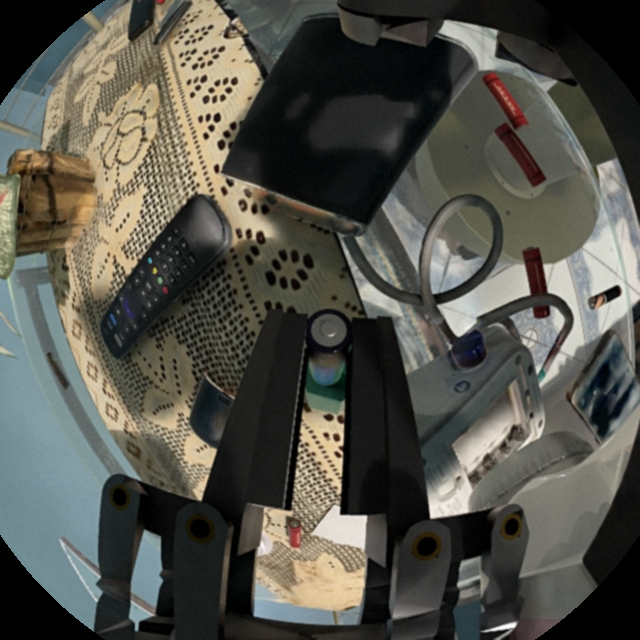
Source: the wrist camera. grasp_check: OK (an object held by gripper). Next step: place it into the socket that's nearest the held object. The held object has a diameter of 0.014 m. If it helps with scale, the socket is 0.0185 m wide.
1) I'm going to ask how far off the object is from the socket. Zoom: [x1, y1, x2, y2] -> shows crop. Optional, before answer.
[250, 280, 400, 430]
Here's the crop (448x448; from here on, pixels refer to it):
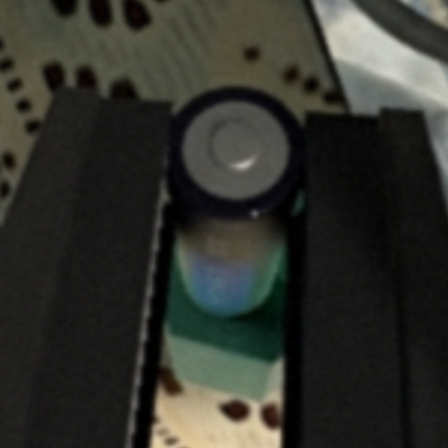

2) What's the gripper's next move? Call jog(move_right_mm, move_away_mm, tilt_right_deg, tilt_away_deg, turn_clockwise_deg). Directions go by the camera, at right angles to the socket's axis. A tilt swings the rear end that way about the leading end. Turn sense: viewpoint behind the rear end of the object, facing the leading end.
jog(2.8, 2.0, 0, 7, 0)
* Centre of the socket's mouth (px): (247, 264)
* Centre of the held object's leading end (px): (228, 271)
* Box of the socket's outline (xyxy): [187, 211, 306, 321]
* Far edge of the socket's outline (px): (251, 211)
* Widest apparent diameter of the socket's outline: 119 px
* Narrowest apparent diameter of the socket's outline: 110 px
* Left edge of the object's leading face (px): (182, 267)
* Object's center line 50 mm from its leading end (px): (235, 143)
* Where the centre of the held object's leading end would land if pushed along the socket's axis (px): (228, 274)
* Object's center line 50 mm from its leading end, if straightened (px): (238, 89)
